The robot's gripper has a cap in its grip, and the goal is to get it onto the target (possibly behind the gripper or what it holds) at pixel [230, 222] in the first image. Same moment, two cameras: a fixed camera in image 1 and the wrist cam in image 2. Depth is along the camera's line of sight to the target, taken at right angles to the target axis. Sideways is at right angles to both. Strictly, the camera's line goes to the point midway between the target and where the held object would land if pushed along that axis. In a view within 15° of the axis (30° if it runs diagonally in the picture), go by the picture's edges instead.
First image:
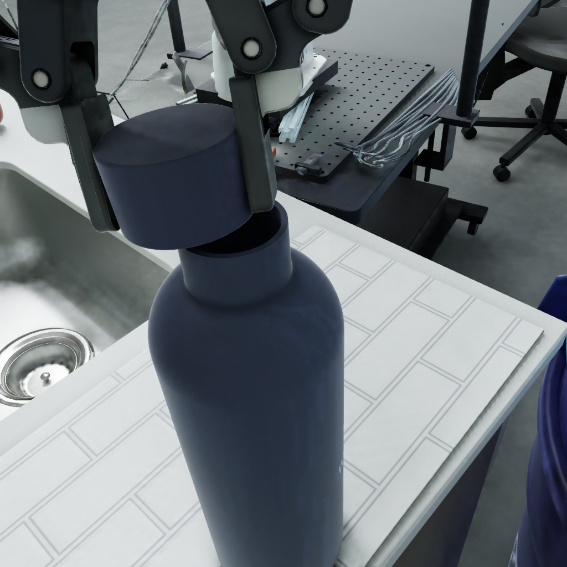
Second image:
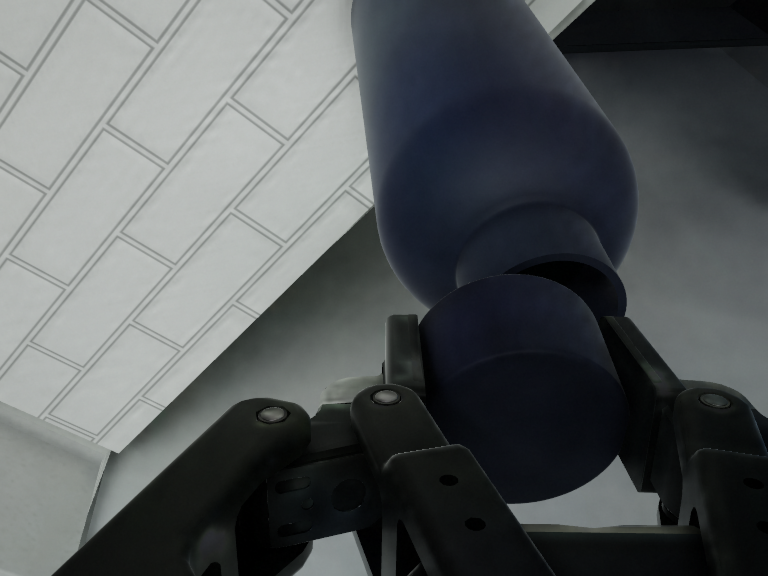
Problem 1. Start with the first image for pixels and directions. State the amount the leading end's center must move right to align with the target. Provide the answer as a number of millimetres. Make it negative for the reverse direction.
+12
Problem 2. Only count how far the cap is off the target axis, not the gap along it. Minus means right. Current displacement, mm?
12 mm
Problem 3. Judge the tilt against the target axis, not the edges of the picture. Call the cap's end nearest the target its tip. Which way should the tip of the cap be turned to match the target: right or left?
Left
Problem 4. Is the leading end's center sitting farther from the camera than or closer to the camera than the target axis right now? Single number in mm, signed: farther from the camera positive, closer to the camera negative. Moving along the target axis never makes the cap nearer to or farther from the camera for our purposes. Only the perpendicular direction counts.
-1
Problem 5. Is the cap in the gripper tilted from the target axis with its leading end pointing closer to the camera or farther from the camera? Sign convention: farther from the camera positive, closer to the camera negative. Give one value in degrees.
-5
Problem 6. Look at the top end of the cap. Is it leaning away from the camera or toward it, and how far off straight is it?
Away from the camera, 5 degrees
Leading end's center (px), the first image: (190, 211)
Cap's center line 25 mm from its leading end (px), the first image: (168, 135)
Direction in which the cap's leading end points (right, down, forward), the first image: [0.15, 0.78, 0.60]
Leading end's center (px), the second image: (504, 351)
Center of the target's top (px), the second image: (548, 318)
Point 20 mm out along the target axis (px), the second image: (572, 379)
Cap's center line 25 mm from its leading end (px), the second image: (520, 430)
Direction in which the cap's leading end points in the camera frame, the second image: [0.00, -0.56, 0.83]
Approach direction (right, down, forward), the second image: [-0.08, -0.61, 0.79]
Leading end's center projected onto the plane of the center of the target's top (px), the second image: (498, 330)
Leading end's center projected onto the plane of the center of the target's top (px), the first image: (193, 230)
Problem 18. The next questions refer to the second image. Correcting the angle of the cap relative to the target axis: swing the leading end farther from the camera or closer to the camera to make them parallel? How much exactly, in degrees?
Closer, 5 degrees
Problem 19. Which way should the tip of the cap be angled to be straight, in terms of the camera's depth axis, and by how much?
Toward the camera, 5°
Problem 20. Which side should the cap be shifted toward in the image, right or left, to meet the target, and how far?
Right, 12 mm
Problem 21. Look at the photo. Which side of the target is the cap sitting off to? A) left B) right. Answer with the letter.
A
